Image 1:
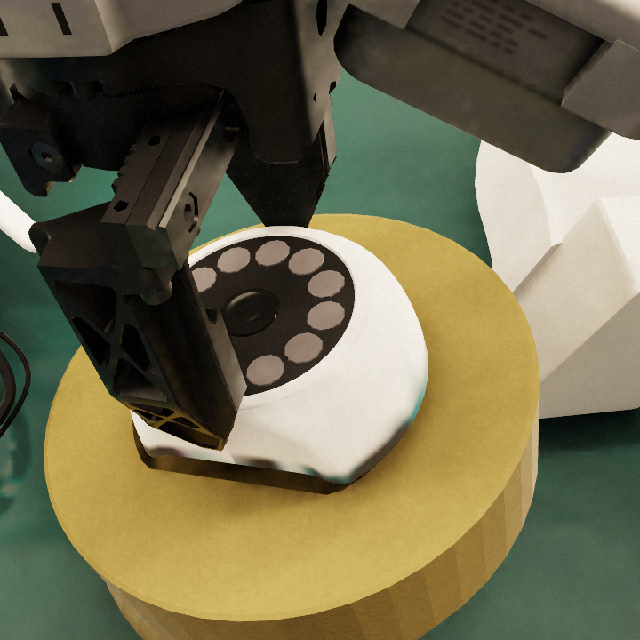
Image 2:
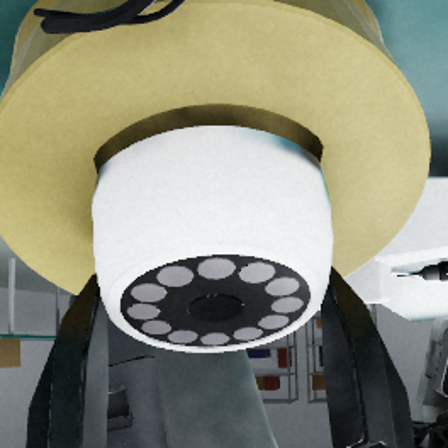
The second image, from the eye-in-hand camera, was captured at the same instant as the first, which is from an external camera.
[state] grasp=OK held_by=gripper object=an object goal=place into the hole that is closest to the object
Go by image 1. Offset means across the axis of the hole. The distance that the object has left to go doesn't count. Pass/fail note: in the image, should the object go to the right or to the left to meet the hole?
To the left
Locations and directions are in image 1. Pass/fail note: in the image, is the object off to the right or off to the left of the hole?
Off to the right
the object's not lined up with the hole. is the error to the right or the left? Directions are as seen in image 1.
to the right
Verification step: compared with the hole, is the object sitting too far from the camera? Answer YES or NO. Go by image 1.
NO
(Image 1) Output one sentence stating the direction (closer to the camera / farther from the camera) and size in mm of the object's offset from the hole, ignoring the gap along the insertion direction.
The object is 2.0 mm closer to the camera.
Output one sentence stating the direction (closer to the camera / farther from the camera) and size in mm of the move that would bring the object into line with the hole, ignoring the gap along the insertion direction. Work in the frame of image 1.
Move it 2.0 mm farther from the camera.
